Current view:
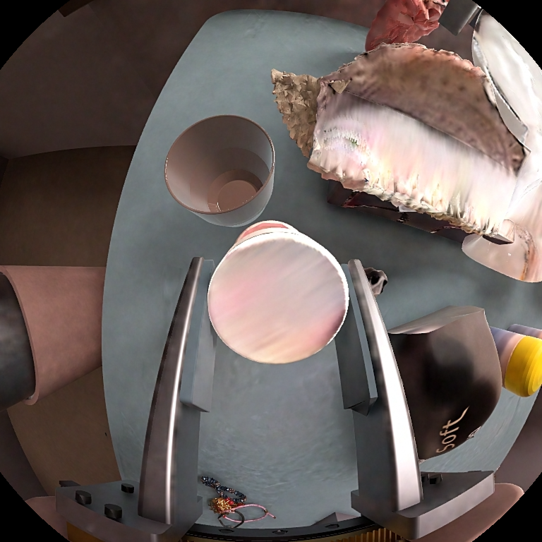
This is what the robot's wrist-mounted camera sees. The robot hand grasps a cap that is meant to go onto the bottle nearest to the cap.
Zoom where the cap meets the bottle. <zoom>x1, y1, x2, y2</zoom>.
<zoom>170, 170, 390, 390</zoom>
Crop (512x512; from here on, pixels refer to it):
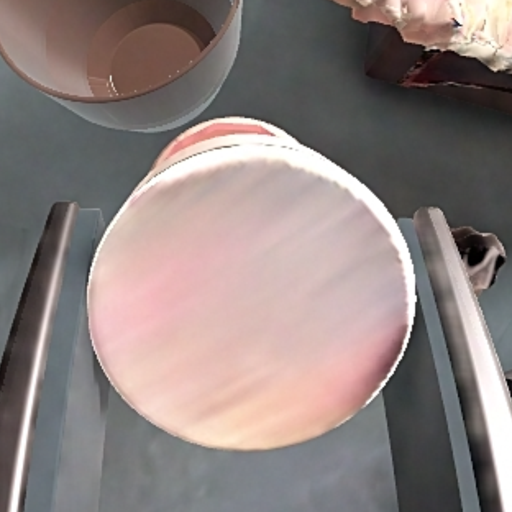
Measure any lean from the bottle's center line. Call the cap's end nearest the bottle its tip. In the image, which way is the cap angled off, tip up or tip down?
Tip up
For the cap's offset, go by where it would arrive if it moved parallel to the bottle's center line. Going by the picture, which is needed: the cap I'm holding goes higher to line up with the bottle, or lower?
higher
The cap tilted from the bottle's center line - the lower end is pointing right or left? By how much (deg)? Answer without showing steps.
left, 3°
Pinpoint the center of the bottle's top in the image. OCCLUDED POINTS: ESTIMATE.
[233, 204]
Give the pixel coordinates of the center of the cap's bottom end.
[245, 268]
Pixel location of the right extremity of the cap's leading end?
[376, 266]
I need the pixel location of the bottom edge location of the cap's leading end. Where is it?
[243, 384]
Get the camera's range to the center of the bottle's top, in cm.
11.2 cm
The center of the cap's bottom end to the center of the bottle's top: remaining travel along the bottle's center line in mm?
Unclear from nearly end-on: roughly 20 to 32 mm. A look from the side would help.
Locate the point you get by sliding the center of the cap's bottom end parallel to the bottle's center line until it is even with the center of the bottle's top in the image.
[244, 258]
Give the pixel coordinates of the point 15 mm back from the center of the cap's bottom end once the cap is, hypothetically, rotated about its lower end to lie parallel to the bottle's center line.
[247, 276]
